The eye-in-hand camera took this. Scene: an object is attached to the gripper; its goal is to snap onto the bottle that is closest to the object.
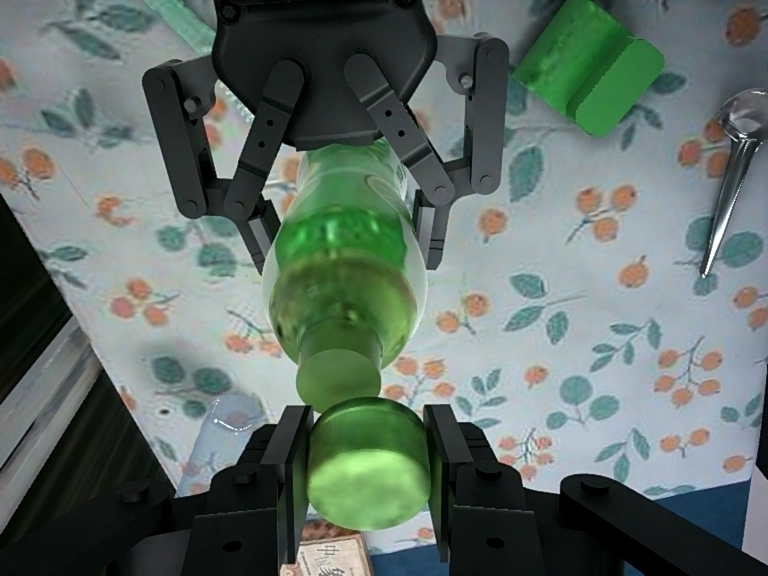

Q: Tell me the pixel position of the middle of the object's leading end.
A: (368, 439)

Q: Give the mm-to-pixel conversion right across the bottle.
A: 3.4

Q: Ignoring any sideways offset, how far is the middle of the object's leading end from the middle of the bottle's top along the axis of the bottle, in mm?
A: 23 mm

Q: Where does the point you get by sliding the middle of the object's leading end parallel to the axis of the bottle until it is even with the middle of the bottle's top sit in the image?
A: (369, 384)

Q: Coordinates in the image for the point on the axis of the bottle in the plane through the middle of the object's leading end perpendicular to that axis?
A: (334, 439)

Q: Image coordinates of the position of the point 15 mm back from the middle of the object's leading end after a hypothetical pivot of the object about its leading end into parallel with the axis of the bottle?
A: (368, 485)

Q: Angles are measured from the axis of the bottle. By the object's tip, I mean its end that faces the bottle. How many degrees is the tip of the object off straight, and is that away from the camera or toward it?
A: 2.8°, toward the camera

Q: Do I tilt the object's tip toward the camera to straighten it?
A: No.
